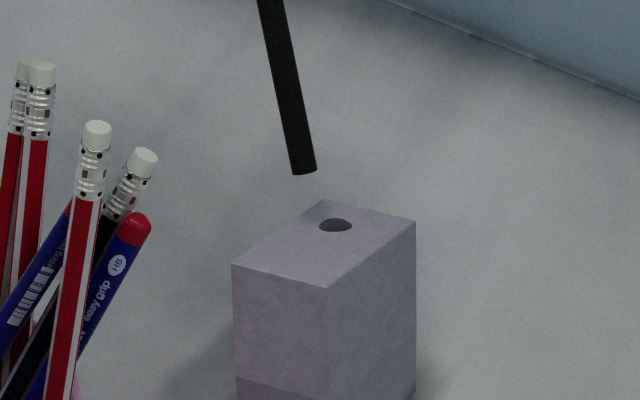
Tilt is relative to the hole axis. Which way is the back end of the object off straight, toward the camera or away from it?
Away from the camera, by 5°.

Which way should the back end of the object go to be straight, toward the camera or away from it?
Toward the camera, by 5°.

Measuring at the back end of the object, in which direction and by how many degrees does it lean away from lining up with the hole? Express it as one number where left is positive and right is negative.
+10°

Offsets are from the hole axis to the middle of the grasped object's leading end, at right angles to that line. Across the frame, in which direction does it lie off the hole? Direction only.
left

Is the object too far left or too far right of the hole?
left

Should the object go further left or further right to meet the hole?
right
